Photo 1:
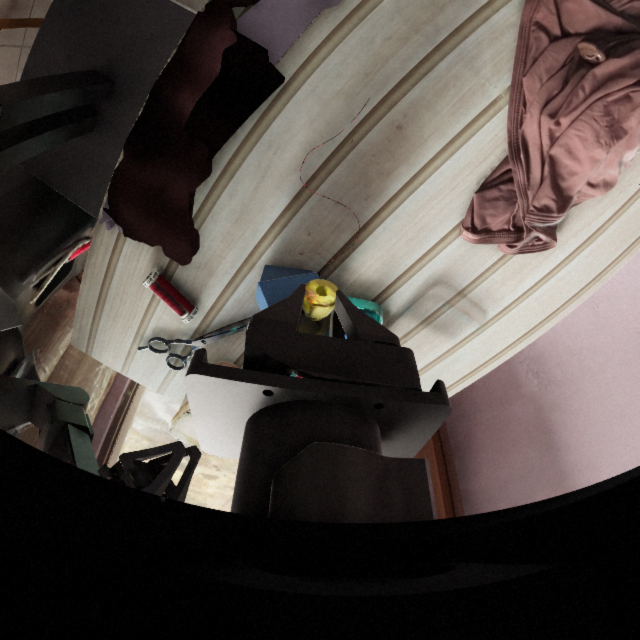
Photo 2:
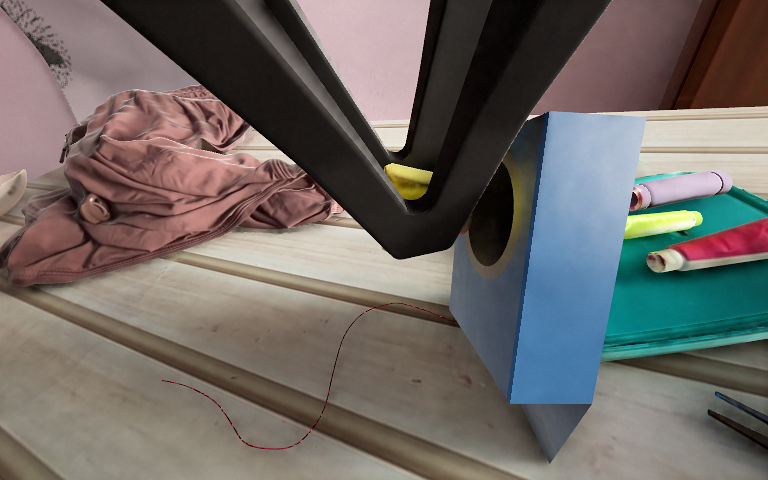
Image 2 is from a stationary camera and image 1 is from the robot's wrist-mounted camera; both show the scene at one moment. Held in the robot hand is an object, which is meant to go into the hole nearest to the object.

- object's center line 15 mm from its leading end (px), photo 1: (319, 299)
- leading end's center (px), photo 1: (314, 313)
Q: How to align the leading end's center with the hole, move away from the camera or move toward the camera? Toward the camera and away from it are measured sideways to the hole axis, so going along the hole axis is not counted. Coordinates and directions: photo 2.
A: toward
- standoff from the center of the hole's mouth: 0.004 m
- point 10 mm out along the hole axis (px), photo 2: (447, 212)
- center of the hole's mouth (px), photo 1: (305, 317)
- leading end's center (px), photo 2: (464, 210)
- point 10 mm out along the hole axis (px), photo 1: (308, 309)
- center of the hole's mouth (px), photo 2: (486, 213)
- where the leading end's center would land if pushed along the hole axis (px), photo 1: (312, 316)
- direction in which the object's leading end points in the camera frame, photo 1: [-0.24, 0.57, 0.79]
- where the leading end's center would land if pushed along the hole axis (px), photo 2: (478, 211)
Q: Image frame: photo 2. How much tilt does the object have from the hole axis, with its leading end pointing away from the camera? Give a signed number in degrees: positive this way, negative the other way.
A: 1
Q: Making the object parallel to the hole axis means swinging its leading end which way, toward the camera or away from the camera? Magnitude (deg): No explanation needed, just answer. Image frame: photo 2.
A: 1 degree toward
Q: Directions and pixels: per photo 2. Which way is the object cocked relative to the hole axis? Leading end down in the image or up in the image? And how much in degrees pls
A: 1 degree up
